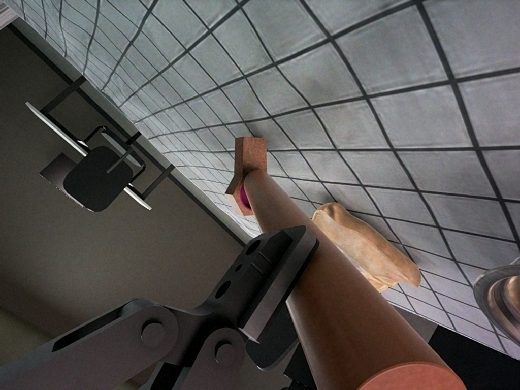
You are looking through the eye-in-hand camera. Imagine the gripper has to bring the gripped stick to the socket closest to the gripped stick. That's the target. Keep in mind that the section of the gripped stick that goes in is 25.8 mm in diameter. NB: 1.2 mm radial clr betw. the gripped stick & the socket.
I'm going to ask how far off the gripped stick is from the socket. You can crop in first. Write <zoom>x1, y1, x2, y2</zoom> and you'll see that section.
<zoom>220, 150, 350, 280</zoom>
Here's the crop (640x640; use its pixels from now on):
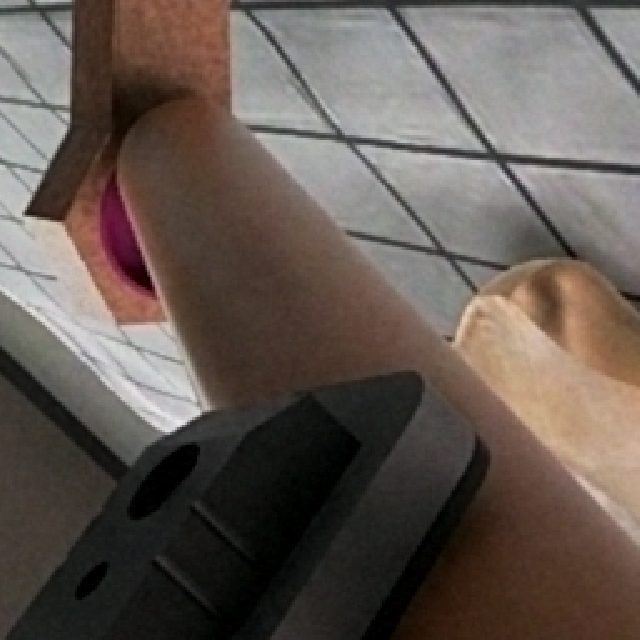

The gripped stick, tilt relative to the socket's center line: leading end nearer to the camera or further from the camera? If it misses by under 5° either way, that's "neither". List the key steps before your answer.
Leading end at [188, 169]
50 mm back along its center line: [225, 230]
If it were straight, that would be at [341, 184]
The difference has a component of 95.6 px nearer to the camera
At about 5.61 px/mm, that's 95.6 / 5.61 = 17.0 mm
Its back end leans asin(17.0 / 50) = 20° that way, so its leading end points further from the camera
Answer: Further

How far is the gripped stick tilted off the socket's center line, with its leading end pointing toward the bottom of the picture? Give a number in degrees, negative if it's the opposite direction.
-11

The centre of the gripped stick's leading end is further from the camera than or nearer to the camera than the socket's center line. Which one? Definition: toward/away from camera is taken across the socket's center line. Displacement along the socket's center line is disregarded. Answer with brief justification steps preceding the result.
Leading end at [188, 169], socket at [174, 218]
Gap along the axis ≈ 7.3 mm
Pushed straight in, it lands at [169, 167]
Its miss has a component of 10.9 px nearer to the camera
Scale that way ≈ 4.79 px/mm
Offset = 10.9 / 4.79 = 2.3 mm
Answer: Nearer
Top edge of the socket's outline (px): [183, 143]
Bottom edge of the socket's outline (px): [164, 294]
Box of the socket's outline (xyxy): [105, 143, 240, 294]
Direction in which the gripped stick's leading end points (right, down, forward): [-0.12, -0.21, 0.97]
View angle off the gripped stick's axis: 12°
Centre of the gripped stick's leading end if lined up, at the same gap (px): [192, 221]
